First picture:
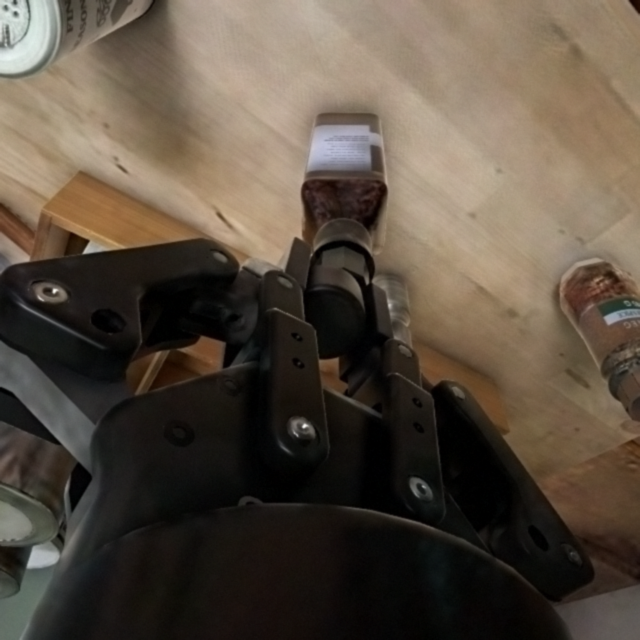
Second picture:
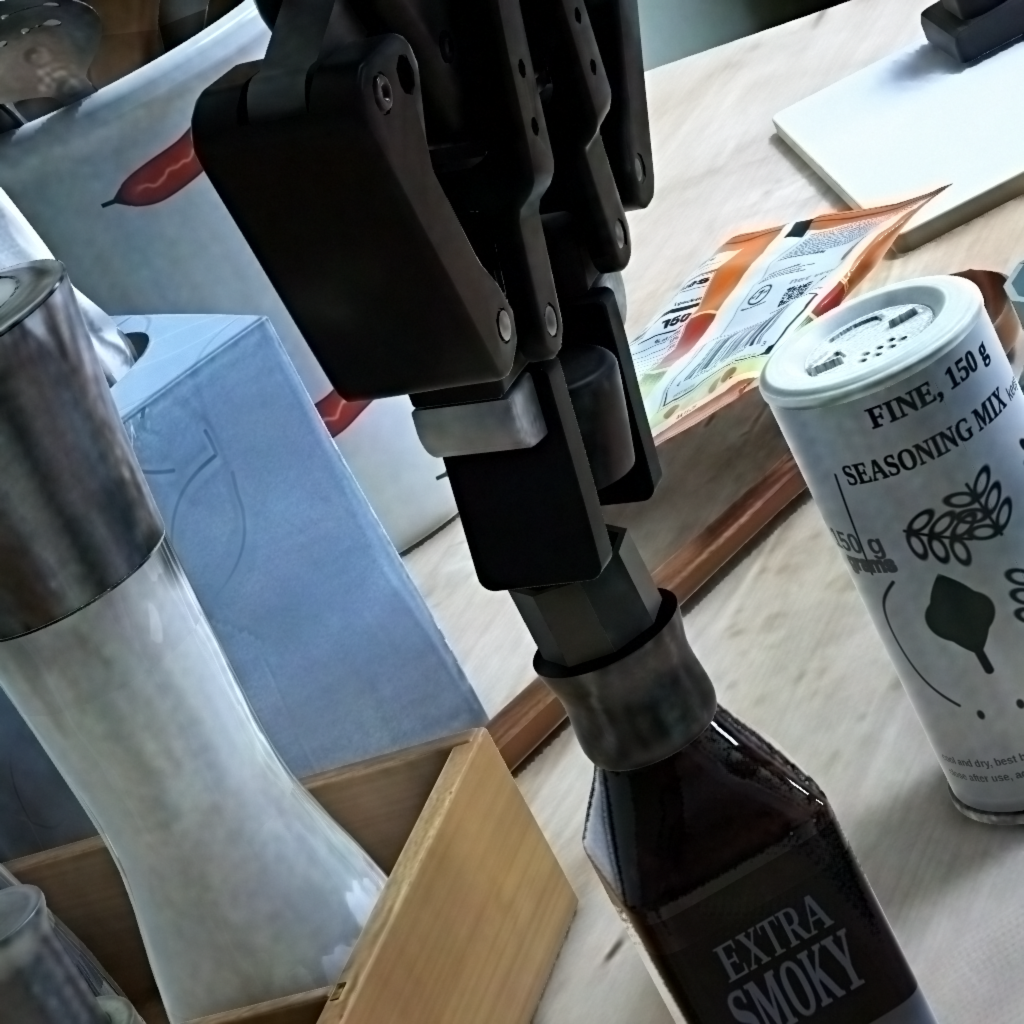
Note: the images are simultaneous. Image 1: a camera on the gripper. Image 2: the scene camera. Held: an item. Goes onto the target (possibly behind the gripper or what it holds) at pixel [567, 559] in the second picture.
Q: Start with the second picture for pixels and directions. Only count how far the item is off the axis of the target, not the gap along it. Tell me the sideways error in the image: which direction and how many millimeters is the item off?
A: Right, 4.8 mm

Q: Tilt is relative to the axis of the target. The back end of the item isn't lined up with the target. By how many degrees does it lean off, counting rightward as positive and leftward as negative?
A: +13°

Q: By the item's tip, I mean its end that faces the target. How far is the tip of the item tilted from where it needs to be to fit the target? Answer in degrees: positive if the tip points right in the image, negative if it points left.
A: -13°

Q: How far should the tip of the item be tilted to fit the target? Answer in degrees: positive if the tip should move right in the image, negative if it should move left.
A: +13°

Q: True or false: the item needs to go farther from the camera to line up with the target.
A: False
